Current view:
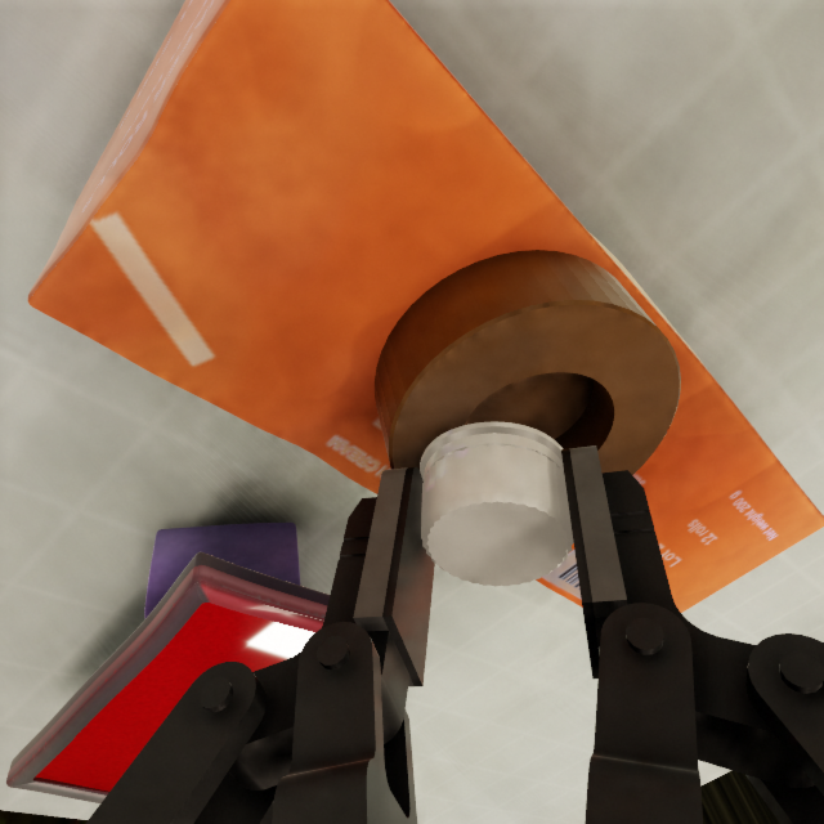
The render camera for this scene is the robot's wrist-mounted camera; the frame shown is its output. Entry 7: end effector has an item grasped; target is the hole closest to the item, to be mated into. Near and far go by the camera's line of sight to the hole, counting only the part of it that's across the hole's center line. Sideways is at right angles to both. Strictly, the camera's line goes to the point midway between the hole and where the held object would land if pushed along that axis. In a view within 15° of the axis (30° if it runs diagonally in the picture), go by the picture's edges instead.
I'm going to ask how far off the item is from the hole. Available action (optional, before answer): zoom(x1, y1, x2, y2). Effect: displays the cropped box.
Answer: zoom(260, 200, 720, 660)
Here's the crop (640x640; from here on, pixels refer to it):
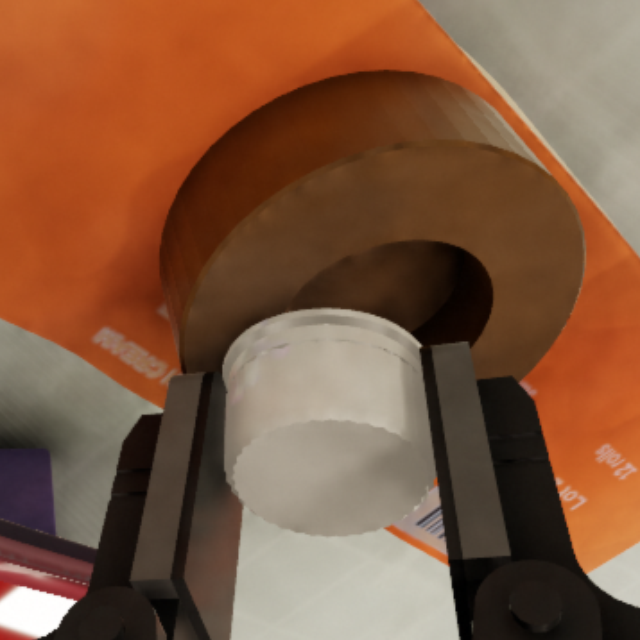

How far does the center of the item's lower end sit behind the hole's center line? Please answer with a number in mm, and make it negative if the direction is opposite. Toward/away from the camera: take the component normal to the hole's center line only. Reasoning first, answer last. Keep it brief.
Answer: Leading end at (326,380), hole at (386,324)
Gap along the axis ≈ 4.9 mm
Pushed straight in, it lands at (317,358)
Its miss has a component of 3.7 px away from the viewer
Scale that way ≈ 4.38 px/mm
Offset = 3.7 / 4.38 = 0.8 mm
Final answer: 0.8

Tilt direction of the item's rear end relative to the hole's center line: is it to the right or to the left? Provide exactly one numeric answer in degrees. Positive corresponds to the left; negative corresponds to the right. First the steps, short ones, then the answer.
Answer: Leading end at (326,380)
10 mm back along its center line: (326,430)
If it were straight, that would be at (345,429)
The difference has a component of 17.6 px to the left
At about 6.95 px/mm, that's 17.6 / 6.95 = 2.5 mm
Its rear end leans asin(2.5 / 10) = 14° that way, so its leading end points to the right
Final answer: 14

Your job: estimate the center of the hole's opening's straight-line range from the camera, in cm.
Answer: 14.5 cm

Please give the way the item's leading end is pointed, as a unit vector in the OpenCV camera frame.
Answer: [0.08, -0.65, 0.75]
